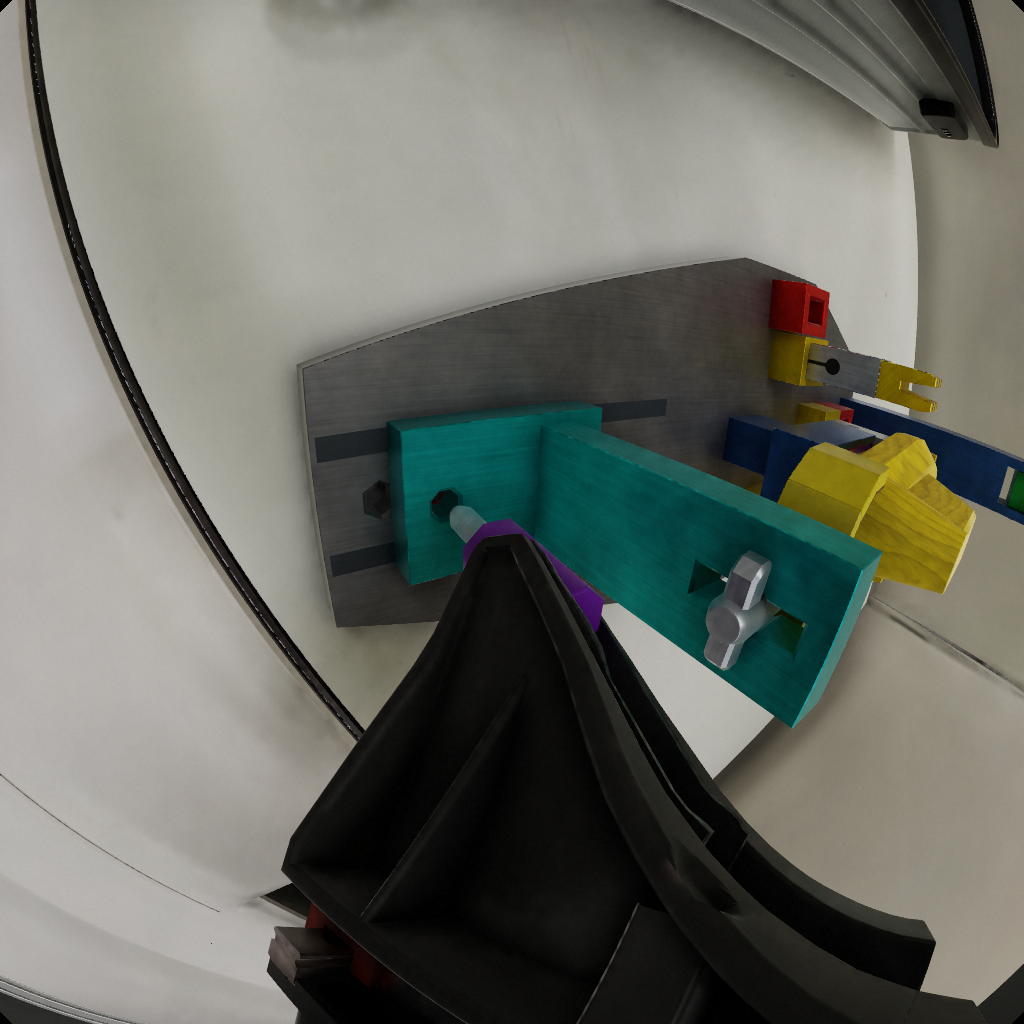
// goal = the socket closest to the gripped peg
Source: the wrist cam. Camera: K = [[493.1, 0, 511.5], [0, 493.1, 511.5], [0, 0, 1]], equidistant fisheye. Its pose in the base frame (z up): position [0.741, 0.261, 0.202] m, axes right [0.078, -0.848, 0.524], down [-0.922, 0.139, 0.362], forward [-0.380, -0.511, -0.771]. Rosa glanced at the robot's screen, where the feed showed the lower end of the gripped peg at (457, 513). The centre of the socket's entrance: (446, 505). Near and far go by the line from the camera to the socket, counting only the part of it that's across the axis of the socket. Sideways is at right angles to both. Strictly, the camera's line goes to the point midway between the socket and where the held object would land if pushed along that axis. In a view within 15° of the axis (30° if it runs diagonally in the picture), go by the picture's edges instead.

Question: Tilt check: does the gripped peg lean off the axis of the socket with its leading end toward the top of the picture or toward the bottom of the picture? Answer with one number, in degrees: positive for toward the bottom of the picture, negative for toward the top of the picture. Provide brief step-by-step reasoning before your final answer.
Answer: Leading end at (457, 513)
10 mm back along its center line: (471, 528)
If it were straight, that would be at (473, 526)
The difference has a component of 2.1 px toward the bottom of the picture
At about 3.64 px/mm, that's 2.1 / 3.64 = 0.6 mm
Its rear end leans asin(0.6 / 10) = 3° that way, so its leading end points toward the top of the picture
Answer: -3
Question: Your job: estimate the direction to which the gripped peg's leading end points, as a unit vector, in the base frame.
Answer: [0.05, -0.04, -1.00]
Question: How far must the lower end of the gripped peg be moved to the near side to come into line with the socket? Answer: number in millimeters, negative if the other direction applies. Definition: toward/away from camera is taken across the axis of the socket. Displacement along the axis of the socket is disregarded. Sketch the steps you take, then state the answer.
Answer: Leading end at (457, 513), socket at (446, 505)
Gap along the axis ≈ 12.3 mm
Pushed straight in, it lands at (440, 498)
Its miss has a component of 8.9 px to the near side
Scale that way ≈ 2.69 px/mm
Offset = 8.9 / 2.69 = 3.3 mm
Answer: -3.3
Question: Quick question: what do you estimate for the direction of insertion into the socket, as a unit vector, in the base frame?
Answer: [0.00, 0.00, -1.00]
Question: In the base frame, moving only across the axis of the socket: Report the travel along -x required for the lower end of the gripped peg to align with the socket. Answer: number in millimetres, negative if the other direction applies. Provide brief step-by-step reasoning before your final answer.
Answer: Move toward the bottom of the picture ≈ 0.2 mm, along [-0.73, 0.69, 0.00]
Move to the far side ≈ 3.3 mm, along [-0.69, -0.73, 0.00]
x: 0.2 × -0.73 + 3.3 × -0.69 = -2.4 mm
Answer: 2.4
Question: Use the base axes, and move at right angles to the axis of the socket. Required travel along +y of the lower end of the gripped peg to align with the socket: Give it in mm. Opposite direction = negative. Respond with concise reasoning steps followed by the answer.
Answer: Move toward the bottom of the picture ≈ 0.2 mm, along [-0.73, 0.69, 0.00]
Move to the far side ≈ 3.3 mm, along [-0.69, -0.73, 0.00]
y: 0.2 × 0.69 + 3.3 × -0.73 = -2.3 mm
Answer: -2.3
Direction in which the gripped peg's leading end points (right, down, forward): [-0.49, -0.41, 0.77]
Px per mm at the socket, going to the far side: 2.7
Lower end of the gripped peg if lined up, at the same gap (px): (464, 519)
